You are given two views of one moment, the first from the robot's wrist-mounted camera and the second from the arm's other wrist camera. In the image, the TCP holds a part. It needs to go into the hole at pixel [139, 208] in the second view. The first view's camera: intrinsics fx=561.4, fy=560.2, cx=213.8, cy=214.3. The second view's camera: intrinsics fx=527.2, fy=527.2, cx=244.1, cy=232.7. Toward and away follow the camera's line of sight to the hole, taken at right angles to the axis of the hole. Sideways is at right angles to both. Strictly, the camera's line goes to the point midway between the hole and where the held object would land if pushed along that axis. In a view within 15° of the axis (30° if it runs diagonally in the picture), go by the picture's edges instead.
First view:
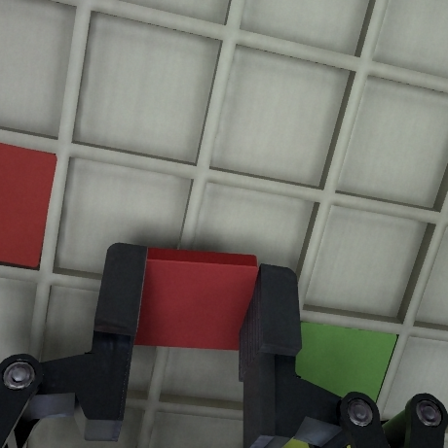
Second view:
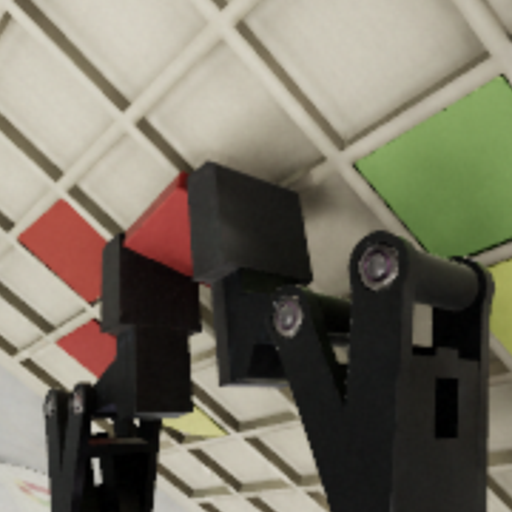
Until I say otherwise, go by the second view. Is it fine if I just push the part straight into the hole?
Not yet. Tilt the part's rear end 20° to the left and 6° nearer to the camera, pivoting on its leading end. Twist it 7° clockwise, as seen from its rear end. Move the part 14.1 mm to the left and 13.9 mm further from the camera. Then slide it straight in.
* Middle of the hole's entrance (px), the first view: (122, 226)
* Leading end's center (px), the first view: (189, 295)
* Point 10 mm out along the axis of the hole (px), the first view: (121, 242)
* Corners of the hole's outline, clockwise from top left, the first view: (68, 155), (194, 178), (171, 290), (51, 273)
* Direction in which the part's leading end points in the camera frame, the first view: [-0.03, -0.60, 0.80]
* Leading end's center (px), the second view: (209, 233)
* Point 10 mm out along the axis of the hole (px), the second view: (116, 237)
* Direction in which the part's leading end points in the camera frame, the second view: [0.09, -0.82, 0.56]
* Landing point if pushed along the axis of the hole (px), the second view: (222, 211)
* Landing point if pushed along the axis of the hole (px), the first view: (187, 282)

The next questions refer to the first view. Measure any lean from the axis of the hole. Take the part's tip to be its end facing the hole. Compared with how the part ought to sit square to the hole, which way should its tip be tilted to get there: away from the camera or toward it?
Away from the camera
